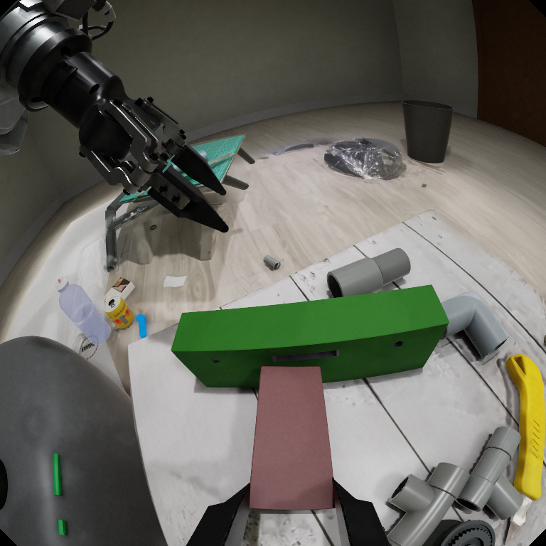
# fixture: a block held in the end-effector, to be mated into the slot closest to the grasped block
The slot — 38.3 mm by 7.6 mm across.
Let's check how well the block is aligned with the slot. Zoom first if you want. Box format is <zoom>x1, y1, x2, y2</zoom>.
<zoom>200, 326, 420, 546</zoom>
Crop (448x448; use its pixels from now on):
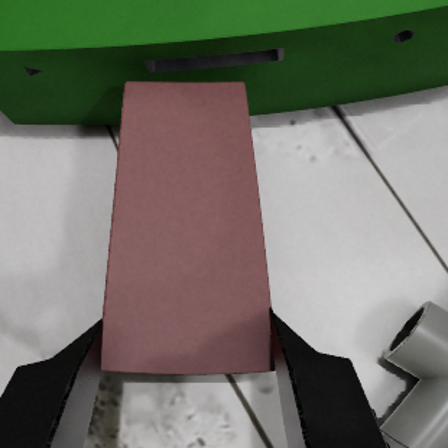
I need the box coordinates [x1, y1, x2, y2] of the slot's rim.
[149, 48, 278, 72]
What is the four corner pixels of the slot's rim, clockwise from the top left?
(149,60), (278,48), (278,60), (154,72)
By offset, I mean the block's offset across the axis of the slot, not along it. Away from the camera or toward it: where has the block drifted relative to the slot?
Away from it
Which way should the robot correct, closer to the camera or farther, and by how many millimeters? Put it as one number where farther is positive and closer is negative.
-4.9 mm
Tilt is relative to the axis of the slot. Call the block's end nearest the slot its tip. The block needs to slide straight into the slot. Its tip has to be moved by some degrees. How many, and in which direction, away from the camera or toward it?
5 degrees, toward the camera.
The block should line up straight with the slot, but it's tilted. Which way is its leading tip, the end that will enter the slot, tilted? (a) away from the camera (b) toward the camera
a
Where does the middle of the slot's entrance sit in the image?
(214,61)
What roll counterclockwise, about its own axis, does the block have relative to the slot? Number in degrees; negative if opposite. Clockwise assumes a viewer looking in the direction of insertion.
-12
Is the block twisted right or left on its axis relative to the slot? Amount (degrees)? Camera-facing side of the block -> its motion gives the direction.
Right, 12°
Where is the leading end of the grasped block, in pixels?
(184,86)
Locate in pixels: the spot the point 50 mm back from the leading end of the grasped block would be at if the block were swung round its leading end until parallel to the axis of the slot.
(185,250)
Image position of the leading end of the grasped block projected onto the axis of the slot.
(215,78)
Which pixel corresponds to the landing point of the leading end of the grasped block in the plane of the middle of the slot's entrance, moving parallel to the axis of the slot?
(184,70)
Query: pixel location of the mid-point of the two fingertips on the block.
(188,320)
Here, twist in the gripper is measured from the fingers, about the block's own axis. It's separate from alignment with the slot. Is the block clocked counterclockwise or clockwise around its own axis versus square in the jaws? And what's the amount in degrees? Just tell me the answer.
Clockwise, 7°
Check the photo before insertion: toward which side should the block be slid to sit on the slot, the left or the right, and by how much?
The right, 9.3 mm
